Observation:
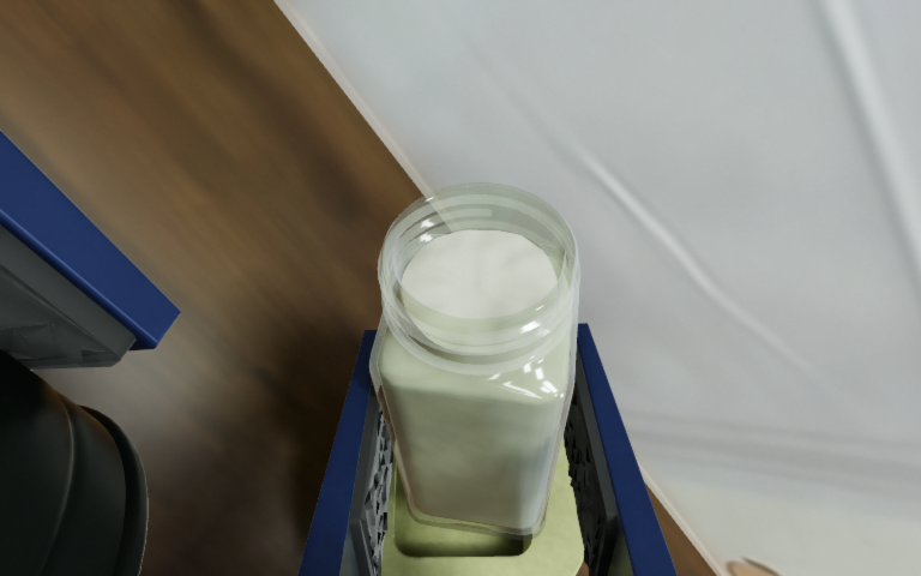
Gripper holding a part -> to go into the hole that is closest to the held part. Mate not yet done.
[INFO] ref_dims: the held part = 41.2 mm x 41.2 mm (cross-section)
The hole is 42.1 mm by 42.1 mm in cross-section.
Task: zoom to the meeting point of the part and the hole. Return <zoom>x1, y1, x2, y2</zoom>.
<zoom>290, 136, 730, 576</zoom>
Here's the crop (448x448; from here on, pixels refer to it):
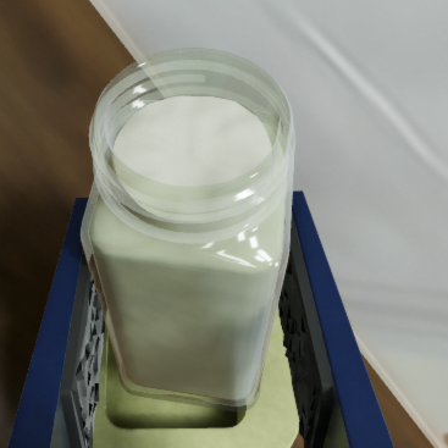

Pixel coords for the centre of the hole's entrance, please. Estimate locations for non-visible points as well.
(174, 354)

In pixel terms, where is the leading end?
(195, 334)

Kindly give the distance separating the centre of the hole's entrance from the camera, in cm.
19.8 cm

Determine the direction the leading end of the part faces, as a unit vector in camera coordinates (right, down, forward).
[0.03, 0.63, 0.78]

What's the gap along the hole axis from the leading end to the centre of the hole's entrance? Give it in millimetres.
6 mm

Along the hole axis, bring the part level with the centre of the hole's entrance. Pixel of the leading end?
(193, 340)

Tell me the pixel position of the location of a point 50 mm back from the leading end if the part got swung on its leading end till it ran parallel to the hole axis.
(218, 268)

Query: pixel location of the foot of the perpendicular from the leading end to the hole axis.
(176, 349)

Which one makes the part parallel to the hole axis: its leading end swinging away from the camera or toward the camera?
Away

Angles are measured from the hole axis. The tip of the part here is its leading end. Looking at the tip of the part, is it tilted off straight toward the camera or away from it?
Toward

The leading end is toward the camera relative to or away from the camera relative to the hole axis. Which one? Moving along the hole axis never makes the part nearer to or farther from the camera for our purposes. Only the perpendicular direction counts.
Away

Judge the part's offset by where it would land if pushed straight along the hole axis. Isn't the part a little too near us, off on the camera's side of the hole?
No

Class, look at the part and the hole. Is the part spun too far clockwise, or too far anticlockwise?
clockwise

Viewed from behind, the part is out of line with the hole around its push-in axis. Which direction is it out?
Clockwise

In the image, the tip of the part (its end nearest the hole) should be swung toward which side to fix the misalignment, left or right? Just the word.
left

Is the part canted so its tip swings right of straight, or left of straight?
Right

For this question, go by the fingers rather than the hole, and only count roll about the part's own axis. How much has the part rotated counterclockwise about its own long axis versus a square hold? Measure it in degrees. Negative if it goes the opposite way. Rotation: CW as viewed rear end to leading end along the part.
-10
